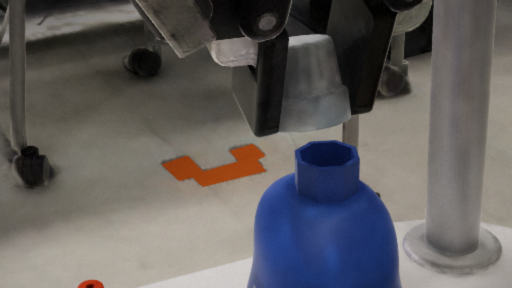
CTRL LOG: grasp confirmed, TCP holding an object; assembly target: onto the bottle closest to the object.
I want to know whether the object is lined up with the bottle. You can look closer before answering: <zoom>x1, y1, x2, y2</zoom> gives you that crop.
<zoom>170, 0, 430, 260</zoom>
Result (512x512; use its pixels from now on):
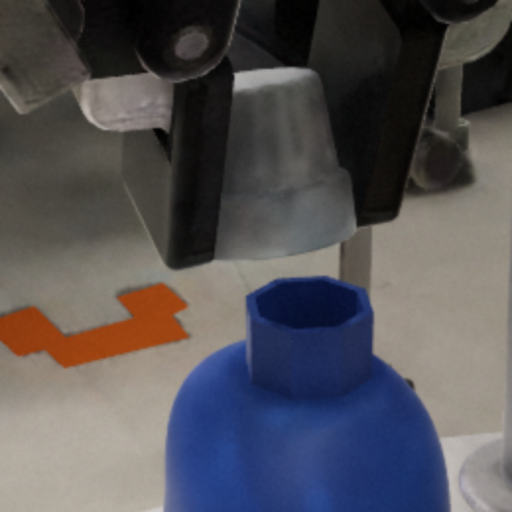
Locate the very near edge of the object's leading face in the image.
x=267, y=261
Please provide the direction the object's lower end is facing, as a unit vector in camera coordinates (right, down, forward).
[0.14, 0.96, 0.23]
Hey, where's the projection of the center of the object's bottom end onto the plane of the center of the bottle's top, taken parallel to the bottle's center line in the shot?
x=271, y=327
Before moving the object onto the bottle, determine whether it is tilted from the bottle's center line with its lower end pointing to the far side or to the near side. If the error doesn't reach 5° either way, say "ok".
near side
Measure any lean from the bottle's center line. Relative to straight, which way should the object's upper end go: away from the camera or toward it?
Its upper end should go toward the camera.
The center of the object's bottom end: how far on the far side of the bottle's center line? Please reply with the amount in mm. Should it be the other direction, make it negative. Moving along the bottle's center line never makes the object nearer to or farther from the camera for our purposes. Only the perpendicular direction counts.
-8
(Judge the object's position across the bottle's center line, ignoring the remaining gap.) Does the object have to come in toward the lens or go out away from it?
out
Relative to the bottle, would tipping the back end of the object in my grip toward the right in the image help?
Yes
